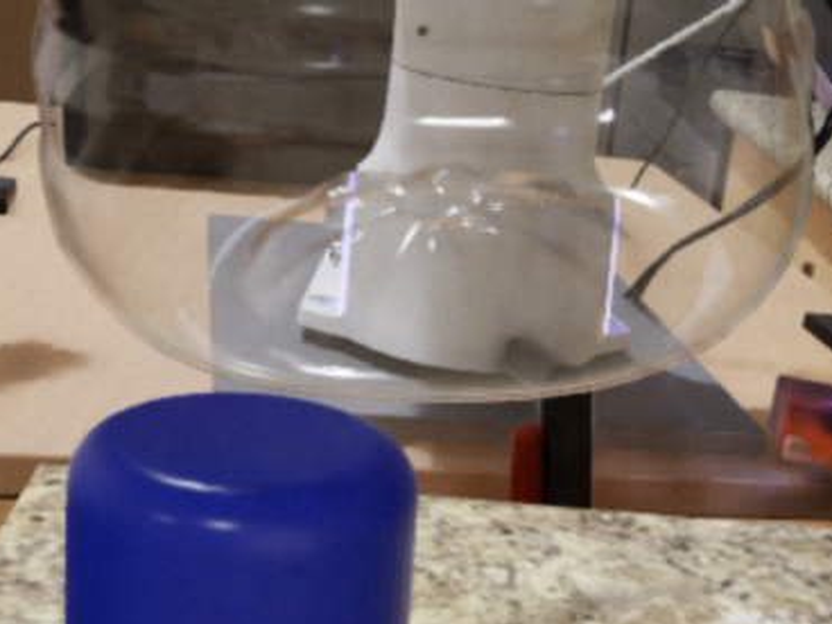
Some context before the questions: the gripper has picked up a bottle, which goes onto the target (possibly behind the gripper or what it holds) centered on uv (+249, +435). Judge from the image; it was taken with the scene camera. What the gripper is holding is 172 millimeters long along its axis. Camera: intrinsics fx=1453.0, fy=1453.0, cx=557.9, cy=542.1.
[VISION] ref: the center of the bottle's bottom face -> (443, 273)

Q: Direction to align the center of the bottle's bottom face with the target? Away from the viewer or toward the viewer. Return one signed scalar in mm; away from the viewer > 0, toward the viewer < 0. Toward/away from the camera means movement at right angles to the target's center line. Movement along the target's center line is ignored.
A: -6.9

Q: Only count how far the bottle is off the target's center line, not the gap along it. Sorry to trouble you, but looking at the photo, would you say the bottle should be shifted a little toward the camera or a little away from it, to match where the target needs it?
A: toward

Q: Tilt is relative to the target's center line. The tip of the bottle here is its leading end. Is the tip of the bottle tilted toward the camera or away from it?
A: away

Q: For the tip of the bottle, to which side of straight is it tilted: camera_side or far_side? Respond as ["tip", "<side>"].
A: ["tip", "far_side"]

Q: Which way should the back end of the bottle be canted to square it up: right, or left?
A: It should be canted right.

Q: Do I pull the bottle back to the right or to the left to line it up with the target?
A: left

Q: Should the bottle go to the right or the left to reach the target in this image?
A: The left

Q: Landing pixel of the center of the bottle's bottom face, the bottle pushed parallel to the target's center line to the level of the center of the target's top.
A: (429, 422)

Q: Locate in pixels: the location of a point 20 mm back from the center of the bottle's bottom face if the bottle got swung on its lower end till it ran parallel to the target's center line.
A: (465, 41)

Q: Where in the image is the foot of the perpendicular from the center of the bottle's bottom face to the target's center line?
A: (255, 276)

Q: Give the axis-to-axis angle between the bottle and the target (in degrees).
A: 13°
